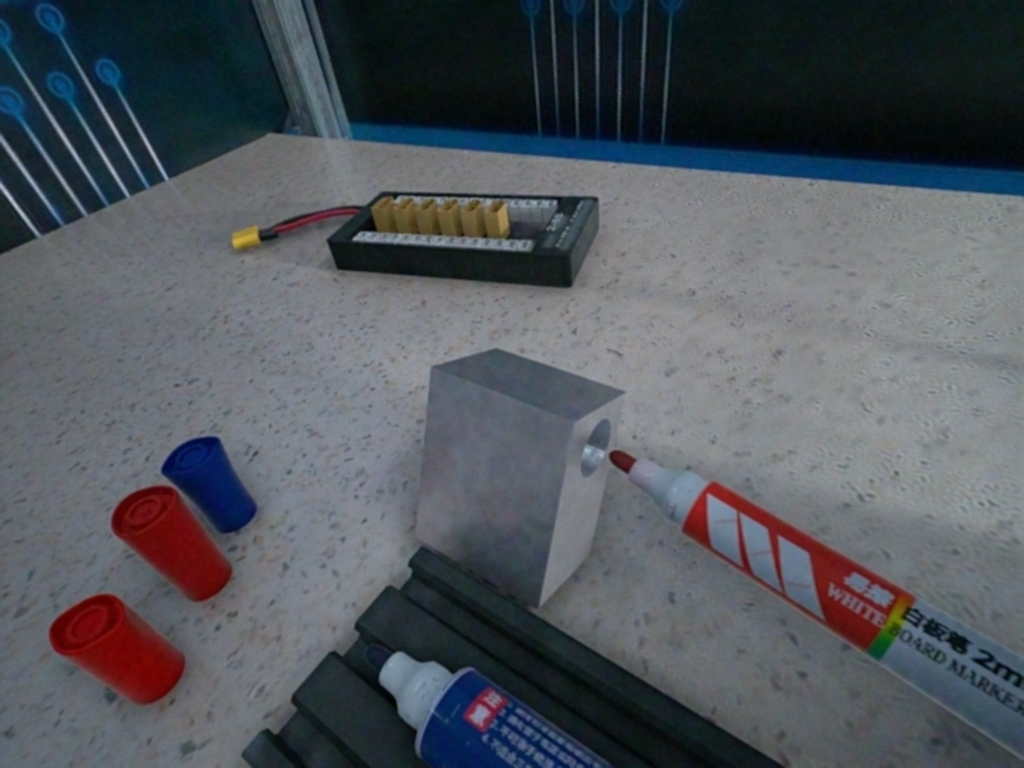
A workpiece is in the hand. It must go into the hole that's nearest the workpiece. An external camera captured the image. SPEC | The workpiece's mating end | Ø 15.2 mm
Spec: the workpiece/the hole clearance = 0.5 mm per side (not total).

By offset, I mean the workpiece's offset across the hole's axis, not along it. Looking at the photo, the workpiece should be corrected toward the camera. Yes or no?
Yes
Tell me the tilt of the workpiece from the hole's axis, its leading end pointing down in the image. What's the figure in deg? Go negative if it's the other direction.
-9
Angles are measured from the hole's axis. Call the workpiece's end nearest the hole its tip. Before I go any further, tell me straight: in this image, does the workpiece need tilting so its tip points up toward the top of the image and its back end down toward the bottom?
No
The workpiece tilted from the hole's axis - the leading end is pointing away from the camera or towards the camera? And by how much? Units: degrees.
4 degrees away
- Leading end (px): (609, 453)
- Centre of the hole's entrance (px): (596, 448)
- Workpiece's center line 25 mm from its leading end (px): (693, 504)
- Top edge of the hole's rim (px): (607, 419)
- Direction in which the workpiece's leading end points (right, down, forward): [-0.72, -0.43, 0.55]
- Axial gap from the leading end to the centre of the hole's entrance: 1.4 mm
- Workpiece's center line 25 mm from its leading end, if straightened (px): (701, 490)
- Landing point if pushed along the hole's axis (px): (605, 451)
